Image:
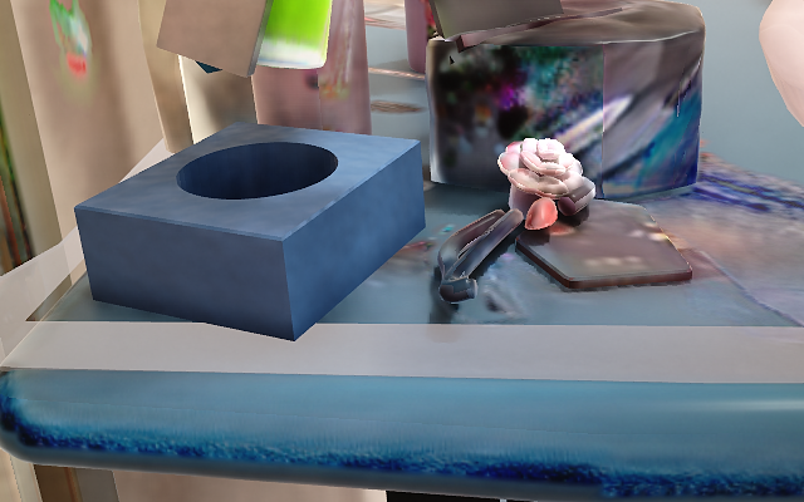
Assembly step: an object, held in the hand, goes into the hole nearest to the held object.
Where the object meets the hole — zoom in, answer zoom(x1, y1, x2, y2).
zoom(110, 0, 450, 340)
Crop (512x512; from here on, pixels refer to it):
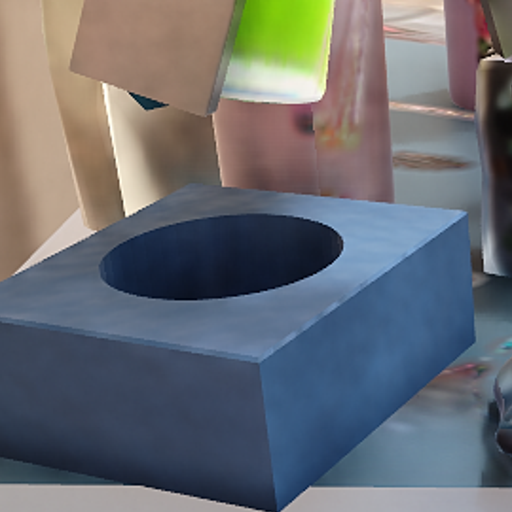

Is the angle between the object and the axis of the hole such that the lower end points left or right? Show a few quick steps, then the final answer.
Lower end at (205, 78)
10 mm back along its center line: (213, 19)
If it were straight, that would be at (197, 19)
The difference has a component of 15.9 px right
At about 6.0 px/mm, that's 15.9 / 6.0 = 2.6 mm
Its back end leans asin(2.6 / 10) = 15° that way, so its lower end points left
=> Left

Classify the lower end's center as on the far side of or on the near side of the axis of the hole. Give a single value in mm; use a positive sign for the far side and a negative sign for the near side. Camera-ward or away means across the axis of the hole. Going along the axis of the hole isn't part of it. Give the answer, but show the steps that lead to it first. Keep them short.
Lower end at (205, 78), hole at (222, 254)
Gap along the axis ≈ 31.9 mm
Pushed straight in, it lands at (227, 253)
Its miss has a component of 0.3 px to the near side
Scale that way ≈ 1.87 px/mm
Offset = 0.3 / 1.87 = 0.2 mm
=> -0.2

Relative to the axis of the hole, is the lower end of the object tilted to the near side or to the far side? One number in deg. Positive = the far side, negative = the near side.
-5
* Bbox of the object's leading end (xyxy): [84, 52, 323, 105]
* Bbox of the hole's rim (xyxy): [98, 214, 343, 300]
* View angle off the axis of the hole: 71°
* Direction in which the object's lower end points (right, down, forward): [-0.19, 0.94, 0.30]
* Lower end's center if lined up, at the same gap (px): (199, 78)
